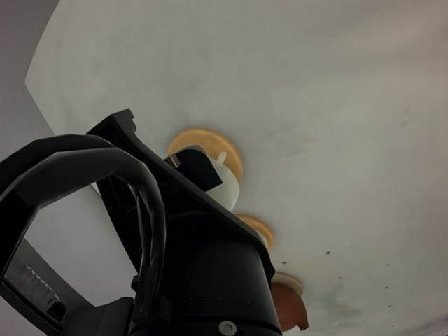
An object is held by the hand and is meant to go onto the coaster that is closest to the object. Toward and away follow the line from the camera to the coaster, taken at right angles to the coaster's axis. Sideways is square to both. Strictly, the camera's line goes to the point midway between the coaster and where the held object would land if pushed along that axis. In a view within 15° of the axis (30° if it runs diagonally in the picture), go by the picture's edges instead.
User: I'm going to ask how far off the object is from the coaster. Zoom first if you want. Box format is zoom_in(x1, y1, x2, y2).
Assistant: zoom_in(140, 80, 300, 240)
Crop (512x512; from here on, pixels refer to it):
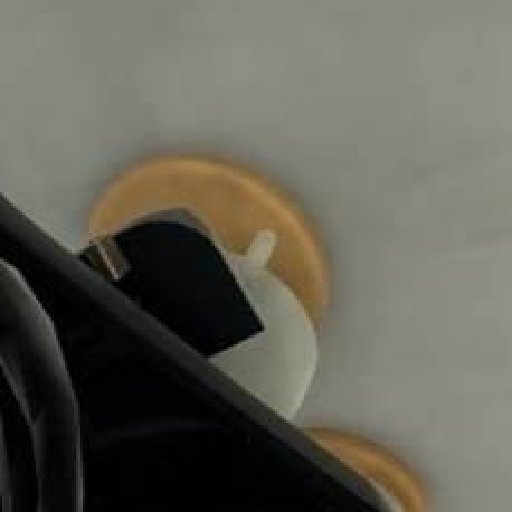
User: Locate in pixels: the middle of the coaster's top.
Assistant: [197, 279]
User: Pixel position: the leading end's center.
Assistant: [216, 335]
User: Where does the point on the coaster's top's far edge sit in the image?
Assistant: [154, 355]
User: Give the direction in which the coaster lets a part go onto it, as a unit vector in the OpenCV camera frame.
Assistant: [0.28, -0.54, 0.80]
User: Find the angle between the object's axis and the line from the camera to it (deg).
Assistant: 41.1°
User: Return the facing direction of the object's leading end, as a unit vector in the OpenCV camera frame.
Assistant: [0.28, -0.51, 0.82]
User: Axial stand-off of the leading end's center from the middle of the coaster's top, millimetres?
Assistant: 17 mm
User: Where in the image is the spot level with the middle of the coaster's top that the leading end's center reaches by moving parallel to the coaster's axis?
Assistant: [236, 300]
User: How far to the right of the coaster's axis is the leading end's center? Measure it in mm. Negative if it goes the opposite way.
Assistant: +13
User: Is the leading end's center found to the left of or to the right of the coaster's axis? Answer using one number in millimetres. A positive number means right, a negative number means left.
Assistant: +13
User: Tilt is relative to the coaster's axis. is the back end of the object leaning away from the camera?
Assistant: no
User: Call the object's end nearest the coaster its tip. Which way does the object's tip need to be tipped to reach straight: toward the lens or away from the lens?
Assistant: Toward the lens, by 1.7°.
